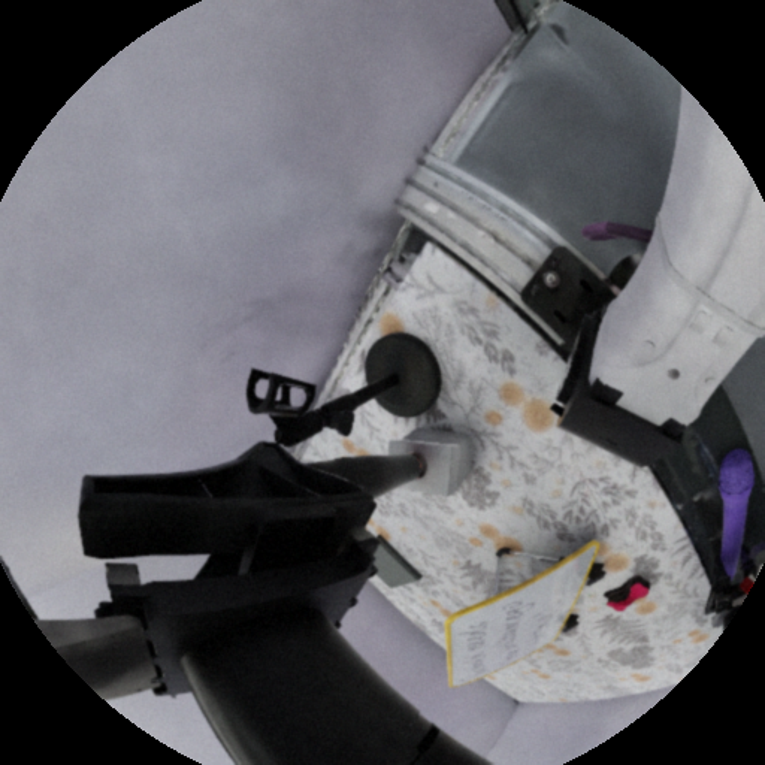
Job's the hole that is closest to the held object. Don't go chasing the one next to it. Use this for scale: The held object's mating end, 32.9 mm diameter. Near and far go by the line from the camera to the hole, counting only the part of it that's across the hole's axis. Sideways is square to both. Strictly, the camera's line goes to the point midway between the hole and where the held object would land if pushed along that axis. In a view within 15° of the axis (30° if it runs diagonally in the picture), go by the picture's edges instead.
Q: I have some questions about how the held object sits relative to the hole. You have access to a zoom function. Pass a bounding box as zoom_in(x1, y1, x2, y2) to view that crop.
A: zoom_in(350, 370, 500, 520)
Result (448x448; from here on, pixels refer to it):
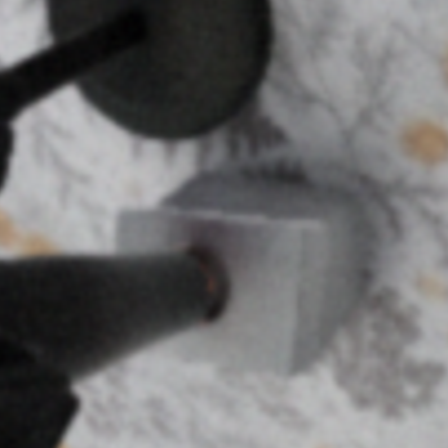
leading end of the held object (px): (182,289)
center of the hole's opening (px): (189,286)
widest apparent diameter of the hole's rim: 87 px
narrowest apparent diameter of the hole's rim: 79 px
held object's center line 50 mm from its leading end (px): (118,305)
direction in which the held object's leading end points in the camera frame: [0.51, 0.14, 0.85]

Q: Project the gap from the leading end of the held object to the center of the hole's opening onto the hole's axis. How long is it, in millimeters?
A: Can't tell exactly at this size: roughly 0 to 7 mm. A closer look would settle it.
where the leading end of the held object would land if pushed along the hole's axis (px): (184,288)
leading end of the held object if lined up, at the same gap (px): (187,287)
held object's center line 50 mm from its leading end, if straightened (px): (121,305)

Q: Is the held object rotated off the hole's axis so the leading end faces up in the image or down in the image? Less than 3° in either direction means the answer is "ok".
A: ok

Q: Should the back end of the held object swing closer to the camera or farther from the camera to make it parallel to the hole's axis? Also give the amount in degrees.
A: closer, 1°

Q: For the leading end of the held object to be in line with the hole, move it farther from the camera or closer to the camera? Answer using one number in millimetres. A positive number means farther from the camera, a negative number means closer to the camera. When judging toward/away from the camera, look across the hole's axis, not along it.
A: -2.1
